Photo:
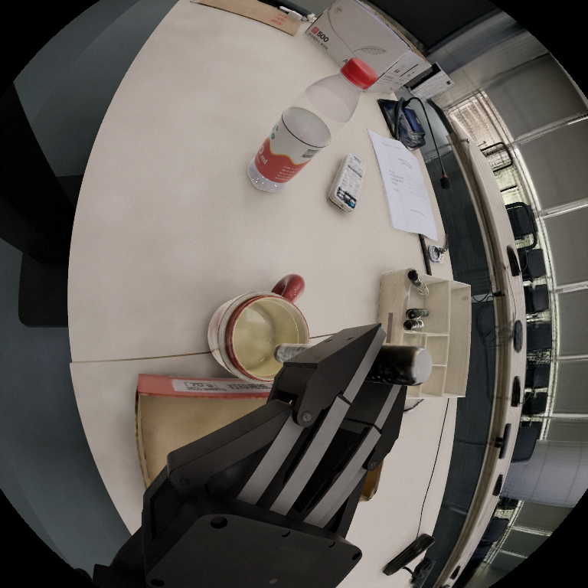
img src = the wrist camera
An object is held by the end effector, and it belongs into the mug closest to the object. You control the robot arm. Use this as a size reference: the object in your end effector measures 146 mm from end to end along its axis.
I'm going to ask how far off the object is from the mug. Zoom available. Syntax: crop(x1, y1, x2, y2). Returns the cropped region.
crop(170, 270, 370, 470)
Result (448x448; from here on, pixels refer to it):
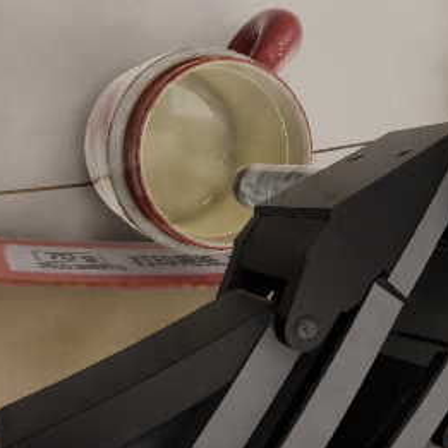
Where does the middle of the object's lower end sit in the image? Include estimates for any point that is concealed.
[245, 185]
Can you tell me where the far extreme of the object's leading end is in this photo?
[262, 187]
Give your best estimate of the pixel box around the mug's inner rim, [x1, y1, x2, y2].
[142, 63, 309, 244]
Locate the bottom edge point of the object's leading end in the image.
[242, 204]
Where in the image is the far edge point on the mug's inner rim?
[308, 167]
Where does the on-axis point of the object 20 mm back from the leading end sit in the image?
[266, 188]
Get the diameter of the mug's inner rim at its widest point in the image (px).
182
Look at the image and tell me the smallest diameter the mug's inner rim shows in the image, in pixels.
165
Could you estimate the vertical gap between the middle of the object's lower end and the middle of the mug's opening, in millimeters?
2.5
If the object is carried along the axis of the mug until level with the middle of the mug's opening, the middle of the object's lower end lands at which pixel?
[242, 184]
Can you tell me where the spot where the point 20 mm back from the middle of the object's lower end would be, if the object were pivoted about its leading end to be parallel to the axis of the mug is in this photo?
[269, 190]
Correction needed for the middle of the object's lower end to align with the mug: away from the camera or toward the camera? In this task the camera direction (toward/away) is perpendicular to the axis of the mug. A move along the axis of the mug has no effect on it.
Toward
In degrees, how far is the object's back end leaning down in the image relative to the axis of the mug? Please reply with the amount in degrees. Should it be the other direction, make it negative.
-1.7
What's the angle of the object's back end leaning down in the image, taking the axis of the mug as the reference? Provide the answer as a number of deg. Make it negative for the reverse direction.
-1.7
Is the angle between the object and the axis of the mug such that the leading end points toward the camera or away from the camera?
Away
